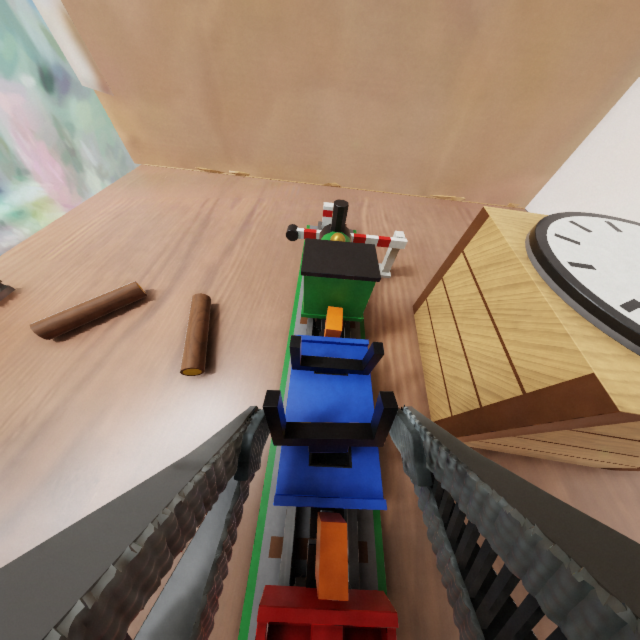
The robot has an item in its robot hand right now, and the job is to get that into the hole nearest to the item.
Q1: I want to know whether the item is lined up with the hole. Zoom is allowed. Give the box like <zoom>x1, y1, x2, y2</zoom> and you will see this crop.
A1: <zoom>240, 360, 400, 520</zoom>
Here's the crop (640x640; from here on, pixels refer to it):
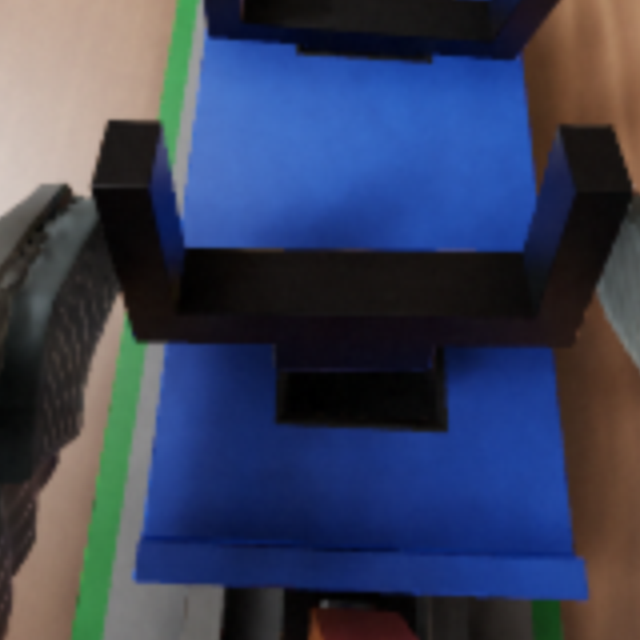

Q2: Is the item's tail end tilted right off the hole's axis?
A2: No

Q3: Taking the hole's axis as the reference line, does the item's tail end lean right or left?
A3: Left

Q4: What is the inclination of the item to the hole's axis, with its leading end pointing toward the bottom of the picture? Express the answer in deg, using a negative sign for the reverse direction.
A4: 20

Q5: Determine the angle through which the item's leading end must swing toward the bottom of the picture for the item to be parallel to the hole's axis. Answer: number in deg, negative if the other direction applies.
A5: -20

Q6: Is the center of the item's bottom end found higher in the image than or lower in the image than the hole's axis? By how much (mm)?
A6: Higher, 3.3 mm

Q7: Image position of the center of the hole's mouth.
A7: (362, 376)

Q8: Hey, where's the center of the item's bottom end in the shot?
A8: (351, 344)

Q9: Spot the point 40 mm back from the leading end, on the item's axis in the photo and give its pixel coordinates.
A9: (360, 171)

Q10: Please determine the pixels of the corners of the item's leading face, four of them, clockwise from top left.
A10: (279, 314), (421, 315), (426, 375), (276, 374)

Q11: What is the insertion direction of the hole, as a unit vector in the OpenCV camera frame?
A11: [-0.07, 0.57, 0.82]

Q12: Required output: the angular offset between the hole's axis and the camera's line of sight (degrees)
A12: 7 deg

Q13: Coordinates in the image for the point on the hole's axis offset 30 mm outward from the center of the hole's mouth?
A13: (393, 368)

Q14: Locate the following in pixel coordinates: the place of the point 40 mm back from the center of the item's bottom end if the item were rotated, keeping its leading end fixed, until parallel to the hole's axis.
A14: (395, 316)

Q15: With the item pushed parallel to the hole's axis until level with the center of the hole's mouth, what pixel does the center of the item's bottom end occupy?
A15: (343, 348)
